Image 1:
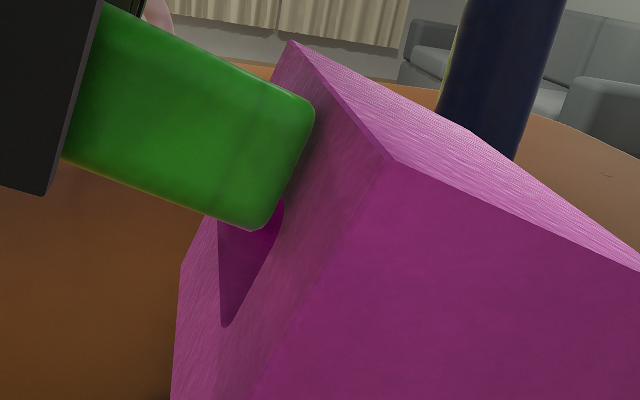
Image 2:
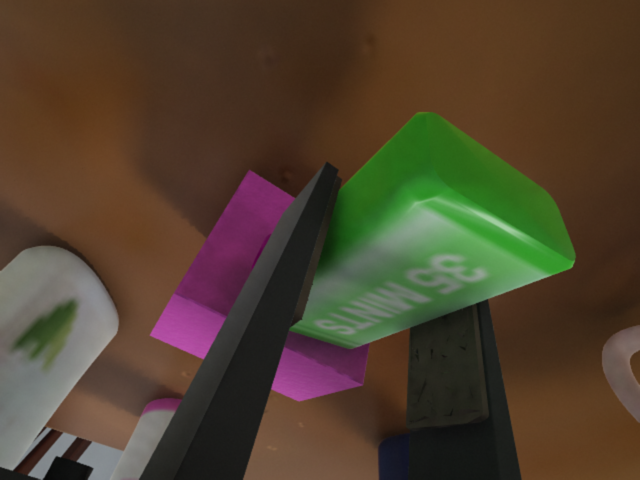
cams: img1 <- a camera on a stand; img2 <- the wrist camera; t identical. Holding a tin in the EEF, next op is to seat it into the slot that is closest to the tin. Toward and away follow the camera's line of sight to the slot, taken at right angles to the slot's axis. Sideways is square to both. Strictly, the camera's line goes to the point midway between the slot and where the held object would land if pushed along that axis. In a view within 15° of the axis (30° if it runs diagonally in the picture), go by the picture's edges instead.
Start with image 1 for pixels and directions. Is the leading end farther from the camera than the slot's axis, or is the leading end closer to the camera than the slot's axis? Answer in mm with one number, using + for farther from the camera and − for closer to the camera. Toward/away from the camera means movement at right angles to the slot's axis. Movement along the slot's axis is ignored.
-2.1

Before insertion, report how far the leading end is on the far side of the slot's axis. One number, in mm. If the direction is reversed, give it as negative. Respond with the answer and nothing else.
-2.1

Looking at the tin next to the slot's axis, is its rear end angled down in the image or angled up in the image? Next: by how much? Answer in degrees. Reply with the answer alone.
1 deg up

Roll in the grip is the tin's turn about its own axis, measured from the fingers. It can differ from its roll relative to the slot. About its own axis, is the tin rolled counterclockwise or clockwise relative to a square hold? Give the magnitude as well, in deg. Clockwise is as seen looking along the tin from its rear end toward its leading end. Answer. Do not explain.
10 deg counterclockwise

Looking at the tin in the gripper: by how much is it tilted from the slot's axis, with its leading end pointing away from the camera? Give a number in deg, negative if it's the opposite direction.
-1

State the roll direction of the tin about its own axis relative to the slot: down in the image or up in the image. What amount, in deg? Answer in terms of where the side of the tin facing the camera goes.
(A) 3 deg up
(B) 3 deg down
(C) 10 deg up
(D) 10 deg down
C

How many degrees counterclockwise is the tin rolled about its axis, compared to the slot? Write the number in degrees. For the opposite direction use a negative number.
10

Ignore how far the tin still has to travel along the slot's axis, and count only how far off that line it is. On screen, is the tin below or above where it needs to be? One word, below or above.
above

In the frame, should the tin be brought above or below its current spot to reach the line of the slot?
Below

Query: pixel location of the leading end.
[267, 147]

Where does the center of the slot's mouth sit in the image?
[243, 211]

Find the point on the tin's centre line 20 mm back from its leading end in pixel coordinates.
[165, 103]

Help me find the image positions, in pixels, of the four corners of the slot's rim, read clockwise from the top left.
[259, 118], [288, 217], [221, 342], [216, 207]

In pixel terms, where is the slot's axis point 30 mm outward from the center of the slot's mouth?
[84, 151]

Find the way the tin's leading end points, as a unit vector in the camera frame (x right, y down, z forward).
[0.87, 0.36, 0.34]

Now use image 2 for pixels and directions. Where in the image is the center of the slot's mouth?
[310, 280]

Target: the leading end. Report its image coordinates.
[308, 308]

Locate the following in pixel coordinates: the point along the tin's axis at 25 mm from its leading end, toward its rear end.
[344, 286]

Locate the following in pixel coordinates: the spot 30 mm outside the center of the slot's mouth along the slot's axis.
[352, 248]

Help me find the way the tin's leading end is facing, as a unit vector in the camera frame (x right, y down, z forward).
[-0.52, 0.45, 0.73]

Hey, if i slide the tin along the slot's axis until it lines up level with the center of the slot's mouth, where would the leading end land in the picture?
[307, 309]

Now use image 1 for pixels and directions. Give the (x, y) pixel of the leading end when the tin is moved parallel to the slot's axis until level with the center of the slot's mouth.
[271, 149]

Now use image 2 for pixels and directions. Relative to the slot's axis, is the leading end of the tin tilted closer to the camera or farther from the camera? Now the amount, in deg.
0 deg
